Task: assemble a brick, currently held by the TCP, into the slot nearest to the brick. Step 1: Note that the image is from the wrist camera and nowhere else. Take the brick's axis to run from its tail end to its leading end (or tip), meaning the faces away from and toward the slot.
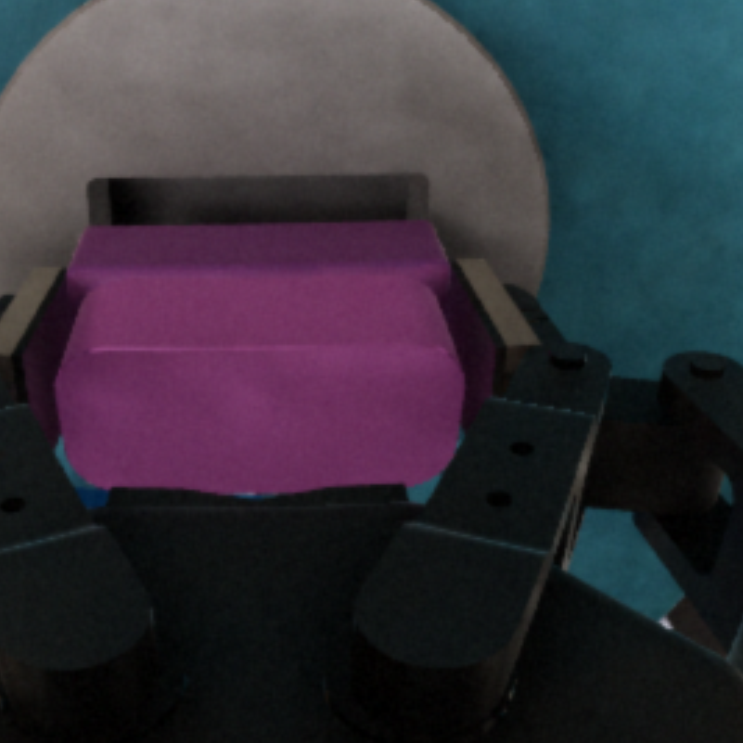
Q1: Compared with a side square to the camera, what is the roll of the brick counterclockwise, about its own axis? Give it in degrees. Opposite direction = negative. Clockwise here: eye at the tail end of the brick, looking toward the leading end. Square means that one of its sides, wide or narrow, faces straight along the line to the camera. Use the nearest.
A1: 0

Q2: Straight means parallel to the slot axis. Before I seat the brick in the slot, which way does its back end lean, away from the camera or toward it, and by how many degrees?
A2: Away from the camera, by 3 degrees.

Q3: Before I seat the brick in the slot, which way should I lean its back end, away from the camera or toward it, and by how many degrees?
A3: Toward the camera, by 3 degrees.

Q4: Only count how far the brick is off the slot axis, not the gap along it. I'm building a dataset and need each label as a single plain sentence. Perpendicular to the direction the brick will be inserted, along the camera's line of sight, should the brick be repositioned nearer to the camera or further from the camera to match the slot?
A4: It should be repositioned nearer to the camera.

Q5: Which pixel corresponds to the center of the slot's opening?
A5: (259, 255)

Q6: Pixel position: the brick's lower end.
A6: (258, 299)

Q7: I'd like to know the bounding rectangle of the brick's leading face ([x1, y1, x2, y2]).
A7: [80, 219, 434, 369]

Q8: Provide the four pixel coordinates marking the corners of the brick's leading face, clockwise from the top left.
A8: (80, 225), (434, 219), (422, 363), (98, 369)

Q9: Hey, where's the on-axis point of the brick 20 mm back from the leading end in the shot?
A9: (259, 358)

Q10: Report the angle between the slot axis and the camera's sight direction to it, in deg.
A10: 25

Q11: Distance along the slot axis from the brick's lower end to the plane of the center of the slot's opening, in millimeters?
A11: 7.4 mm

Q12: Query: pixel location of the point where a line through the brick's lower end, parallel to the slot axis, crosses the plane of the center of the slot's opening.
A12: (258, 282)
